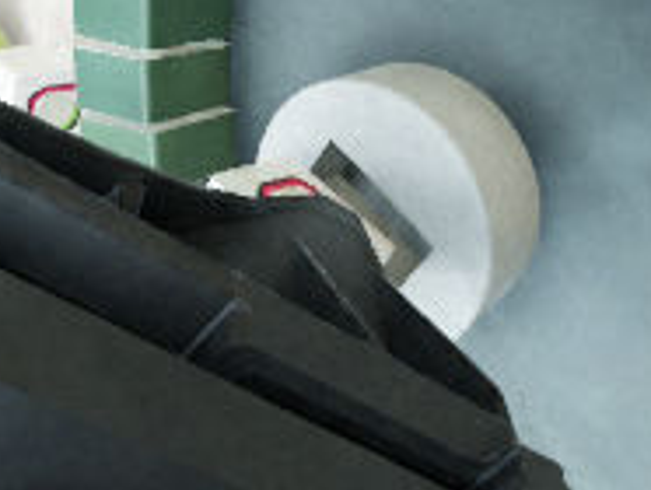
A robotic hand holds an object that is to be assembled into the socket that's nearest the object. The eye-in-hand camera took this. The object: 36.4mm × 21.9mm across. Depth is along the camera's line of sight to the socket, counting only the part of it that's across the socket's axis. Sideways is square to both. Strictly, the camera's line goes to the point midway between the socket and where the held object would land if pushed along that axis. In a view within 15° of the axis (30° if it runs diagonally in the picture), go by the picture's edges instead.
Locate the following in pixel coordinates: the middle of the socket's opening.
(358, 220)
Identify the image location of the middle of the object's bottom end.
(319, 230)
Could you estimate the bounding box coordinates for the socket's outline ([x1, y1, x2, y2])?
[292, 137, 435, 303]
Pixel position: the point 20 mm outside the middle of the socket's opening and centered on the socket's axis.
(310, 247)
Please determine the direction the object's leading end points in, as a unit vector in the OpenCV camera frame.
[0.43, -0.02, 0.90]
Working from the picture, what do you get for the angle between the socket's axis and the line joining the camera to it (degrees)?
41°
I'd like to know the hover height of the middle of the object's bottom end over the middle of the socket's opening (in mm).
6.6 mm
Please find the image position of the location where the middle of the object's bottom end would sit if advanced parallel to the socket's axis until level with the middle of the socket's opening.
(334, 222)
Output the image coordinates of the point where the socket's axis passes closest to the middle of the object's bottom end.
(343, 228)
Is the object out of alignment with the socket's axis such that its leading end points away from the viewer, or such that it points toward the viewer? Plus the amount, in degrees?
away, 16°
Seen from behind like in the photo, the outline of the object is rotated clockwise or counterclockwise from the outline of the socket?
counterclockwise
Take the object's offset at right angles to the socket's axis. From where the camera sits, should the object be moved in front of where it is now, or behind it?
in front
